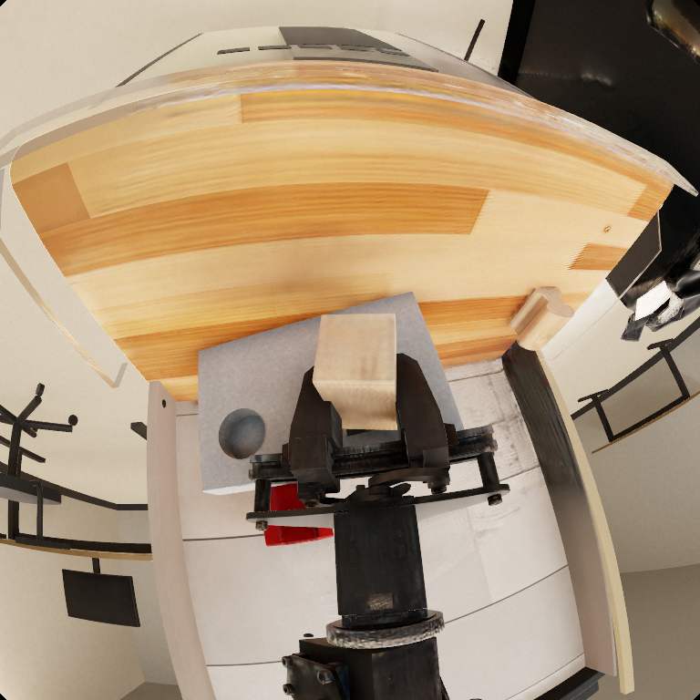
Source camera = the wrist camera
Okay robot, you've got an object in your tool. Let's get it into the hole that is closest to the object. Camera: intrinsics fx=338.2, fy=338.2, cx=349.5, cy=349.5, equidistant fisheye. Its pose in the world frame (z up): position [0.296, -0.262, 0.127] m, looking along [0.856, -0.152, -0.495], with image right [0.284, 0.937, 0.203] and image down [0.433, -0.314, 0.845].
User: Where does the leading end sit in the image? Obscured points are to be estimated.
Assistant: x=370, y=403

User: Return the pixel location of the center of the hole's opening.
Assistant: x=366, y=403

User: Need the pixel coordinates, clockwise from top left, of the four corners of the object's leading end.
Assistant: x=345, y=377, x=398, y=377, x=397, y=430, x=340, y=429

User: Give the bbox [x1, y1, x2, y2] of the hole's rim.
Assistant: [333, 370, 401, 437]

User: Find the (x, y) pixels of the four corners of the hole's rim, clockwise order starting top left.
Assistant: x=333, y=384, x=386, y=370, x=401, y=422, x=344, y=437

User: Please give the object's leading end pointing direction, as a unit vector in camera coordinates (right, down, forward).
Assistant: [0.14, 0.48, 0.86]

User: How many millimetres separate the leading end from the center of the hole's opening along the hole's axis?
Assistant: 3.1 mm

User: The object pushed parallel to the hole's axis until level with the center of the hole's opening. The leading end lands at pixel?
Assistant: x=370, y=405

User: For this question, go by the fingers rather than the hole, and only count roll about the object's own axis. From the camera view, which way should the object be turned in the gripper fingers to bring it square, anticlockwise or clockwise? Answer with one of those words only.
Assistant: anticlockwise

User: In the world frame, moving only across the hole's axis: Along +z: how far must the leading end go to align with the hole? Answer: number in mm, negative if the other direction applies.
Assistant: -1.6

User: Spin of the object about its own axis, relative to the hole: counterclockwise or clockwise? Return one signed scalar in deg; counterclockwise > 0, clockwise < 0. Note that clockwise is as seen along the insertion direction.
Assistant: -16

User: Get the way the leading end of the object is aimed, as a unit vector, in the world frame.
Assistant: [0.99, -0.15, 0.01]

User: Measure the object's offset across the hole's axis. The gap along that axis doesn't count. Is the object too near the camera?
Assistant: Yes

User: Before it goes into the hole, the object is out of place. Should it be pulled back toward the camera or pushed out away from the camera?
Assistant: Pushed out

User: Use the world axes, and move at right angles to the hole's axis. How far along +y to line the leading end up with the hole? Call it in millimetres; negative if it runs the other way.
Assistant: -1.9

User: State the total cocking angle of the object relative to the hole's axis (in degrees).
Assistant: 1°
